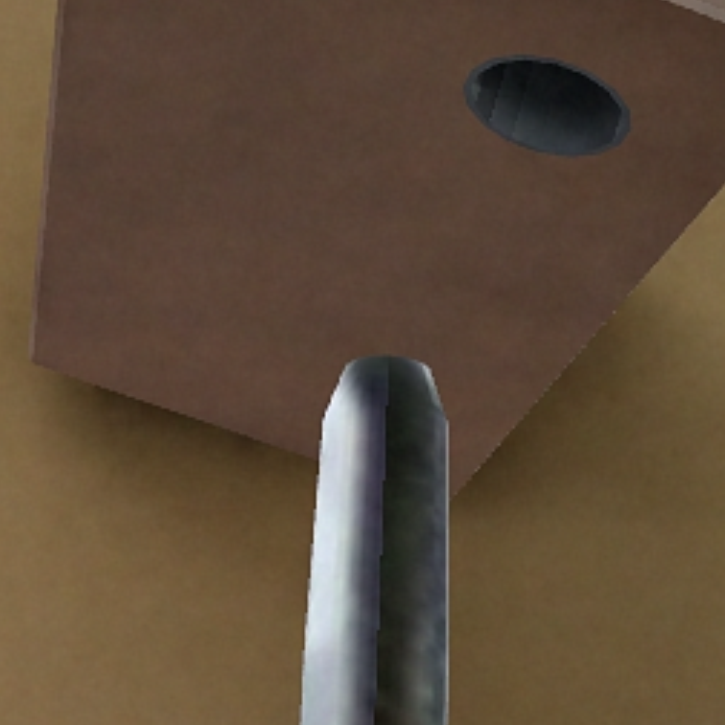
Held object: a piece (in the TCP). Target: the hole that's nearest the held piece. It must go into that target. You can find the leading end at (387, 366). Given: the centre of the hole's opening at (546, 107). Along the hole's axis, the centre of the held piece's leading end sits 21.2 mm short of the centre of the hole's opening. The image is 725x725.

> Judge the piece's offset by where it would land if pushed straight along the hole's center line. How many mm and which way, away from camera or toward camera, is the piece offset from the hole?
2 mm away from the camera.

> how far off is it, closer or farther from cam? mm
farther, 2 mm
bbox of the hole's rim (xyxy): [471, 60, 623, 151]
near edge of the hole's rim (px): (561, 65)
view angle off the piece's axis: 66 deg
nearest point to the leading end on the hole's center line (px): (470, 378)
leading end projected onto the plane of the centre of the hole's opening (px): (467, 99)
